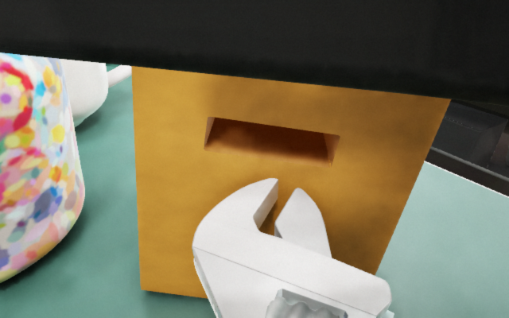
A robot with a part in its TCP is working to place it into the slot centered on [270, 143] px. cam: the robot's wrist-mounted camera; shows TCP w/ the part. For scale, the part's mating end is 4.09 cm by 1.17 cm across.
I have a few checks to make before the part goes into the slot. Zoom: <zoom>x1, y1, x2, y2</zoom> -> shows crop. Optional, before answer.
<zoom>160, 48, 430, 318</zoom>
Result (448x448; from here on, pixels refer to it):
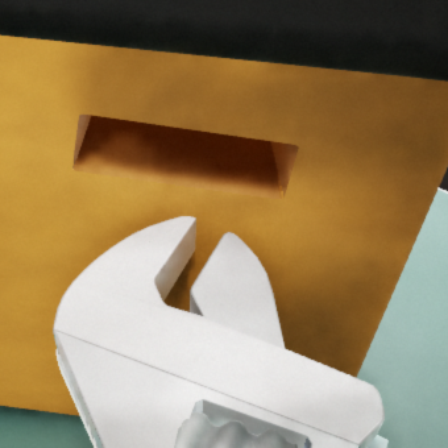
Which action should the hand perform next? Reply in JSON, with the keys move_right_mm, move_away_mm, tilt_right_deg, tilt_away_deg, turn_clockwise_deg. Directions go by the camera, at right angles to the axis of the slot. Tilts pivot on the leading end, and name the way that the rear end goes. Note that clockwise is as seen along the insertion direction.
{"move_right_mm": 0.0, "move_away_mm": -15.3, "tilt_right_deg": 0, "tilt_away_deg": -13, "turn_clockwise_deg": 8}
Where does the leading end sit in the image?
[180, 231]
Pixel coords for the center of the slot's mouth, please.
[183, 158]
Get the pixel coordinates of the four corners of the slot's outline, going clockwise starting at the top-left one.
[76, 113], [299, 144], [283, 200], [72, 170]
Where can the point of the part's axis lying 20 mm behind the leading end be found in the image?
[178, 316]
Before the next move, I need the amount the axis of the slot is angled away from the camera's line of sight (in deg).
29
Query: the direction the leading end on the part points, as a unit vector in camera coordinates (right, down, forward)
[0.05, -0.69, 0.72]
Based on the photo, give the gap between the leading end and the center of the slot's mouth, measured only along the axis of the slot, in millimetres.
2.4
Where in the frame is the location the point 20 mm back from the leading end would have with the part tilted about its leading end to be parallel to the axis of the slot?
[178, 299]
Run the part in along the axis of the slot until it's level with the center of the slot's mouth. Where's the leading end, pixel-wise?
[180, 224]
